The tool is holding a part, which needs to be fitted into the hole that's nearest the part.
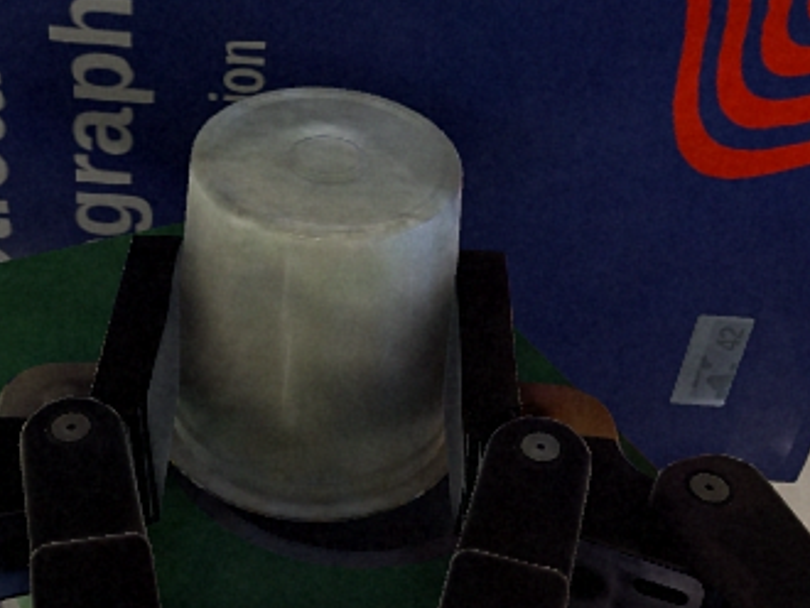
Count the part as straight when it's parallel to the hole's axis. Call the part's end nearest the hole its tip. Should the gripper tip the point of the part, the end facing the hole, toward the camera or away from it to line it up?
Toward the camera
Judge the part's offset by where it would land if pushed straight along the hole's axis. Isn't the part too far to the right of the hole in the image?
No
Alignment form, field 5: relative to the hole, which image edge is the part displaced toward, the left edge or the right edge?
Left edge
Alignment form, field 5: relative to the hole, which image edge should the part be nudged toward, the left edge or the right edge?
Right edge
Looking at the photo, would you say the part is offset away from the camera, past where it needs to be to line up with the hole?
Yes
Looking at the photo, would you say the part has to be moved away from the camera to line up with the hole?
No
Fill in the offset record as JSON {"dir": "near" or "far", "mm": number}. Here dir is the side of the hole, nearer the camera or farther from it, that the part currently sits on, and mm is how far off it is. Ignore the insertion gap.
{"dir": "far", "mm": 4.0}
